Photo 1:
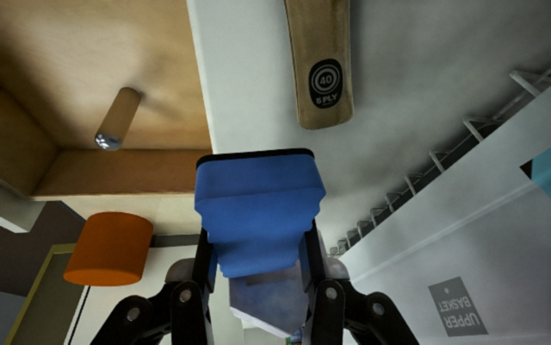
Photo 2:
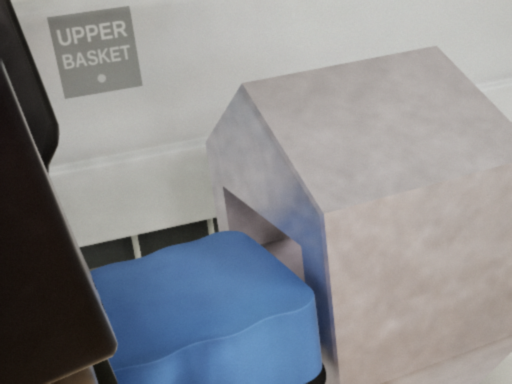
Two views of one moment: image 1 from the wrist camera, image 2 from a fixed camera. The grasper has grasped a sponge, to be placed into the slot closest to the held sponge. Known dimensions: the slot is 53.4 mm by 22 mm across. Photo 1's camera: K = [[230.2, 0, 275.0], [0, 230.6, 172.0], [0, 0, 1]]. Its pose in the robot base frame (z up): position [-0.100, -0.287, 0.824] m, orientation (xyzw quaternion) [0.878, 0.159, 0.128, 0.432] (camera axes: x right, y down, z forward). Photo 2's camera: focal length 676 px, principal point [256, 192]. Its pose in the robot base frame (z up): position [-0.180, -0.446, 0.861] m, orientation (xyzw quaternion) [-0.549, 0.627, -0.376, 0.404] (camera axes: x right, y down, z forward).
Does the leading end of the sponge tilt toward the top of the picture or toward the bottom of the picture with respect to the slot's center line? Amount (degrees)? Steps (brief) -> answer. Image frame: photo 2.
Leading end at [282, 295]
30 mm back along its center line: [166, 335]
If it were straight, that would be at [165, 331]
The difference has a component of 4.2 px toward the bottom of the picture
At about 4.35 px/mm, that's 4.2 / 4.35 = 1.0 mm
Its back end leans asin(1.0 / 30) = 2° that way, so its leading end points toward the top of the picture
So: up, 2°

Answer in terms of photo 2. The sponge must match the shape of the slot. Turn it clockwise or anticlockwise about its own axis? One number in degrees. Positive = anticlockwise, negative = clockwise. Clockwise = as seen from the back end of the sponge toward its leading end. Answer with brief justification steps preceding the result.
Across its leading end, its midline runs from [276, 256] to [288, 332]
Matched to the slot, that would run from [276, 256] to [288, 332]
So it's rolled about 0°
So: 0

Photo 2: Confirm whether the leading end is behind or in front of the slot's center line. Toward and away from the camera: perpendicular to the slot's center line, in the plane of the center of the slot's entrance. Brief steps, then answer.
Photo 2: leading end at [282, 295], slot at [261, 250]
Photo 1: leading end at [259, 258], slot at [279, 264]
Let g be the gap along the axis, d the offset away from photo 2's camera, and s the offset downward in photo 2
s ≈ 12.4 mm
In photo 2 it looks -2.0 mm out along the axis: 0.95 g + 0.31 d - 0.01 s = -2.0
In photo 1 it looks -1.6 mm out along the axis: 0.28 g + 0.8 d + 0.53 s = -1.6
Solving: g = 1.5 mm, d = -10.8 mm
So: in front

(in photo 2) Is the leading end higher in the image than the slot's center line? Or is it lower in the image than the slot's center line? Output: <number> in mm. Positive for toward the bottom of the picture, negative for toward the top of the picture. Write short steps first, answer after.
Leading end at [282, 295], slot at [261, 250]
Gap along the axis ≈ 1.5 mm
Pushed straight in, it lands at [288, 293]
Its miss has a component of 48.7 px toward the bottom of the picture
Scale that way ≈ 3.93 px/mm
Offset = 48.7 / 3.93 = 12.4 mm
So: 12.4
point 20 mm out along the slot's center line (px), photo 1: [282, 256]
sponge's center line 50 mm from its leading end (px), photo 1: [259, 230]
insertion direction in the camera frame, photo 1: [-0.08, 0.60, 0.80]
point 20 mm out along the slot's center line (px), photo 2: [189, 270]
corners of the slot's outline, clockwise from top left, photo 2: [222, 185], [301, 245], [310, 331], [232, 253]
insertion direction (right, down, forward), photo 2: [0.92, -0.23, 0.32]
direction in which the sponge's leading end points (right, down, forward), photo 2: [0.91, -0.26, 0.32]
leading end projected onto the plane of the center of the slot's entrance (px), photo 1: [258, 259]

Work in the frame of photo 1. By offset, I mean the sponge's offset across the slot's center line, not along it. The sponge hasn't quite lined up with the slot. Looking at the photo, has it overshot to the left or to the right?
It has overshot to the left.

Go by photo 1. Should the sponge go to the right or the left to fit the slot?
It should go to the right.
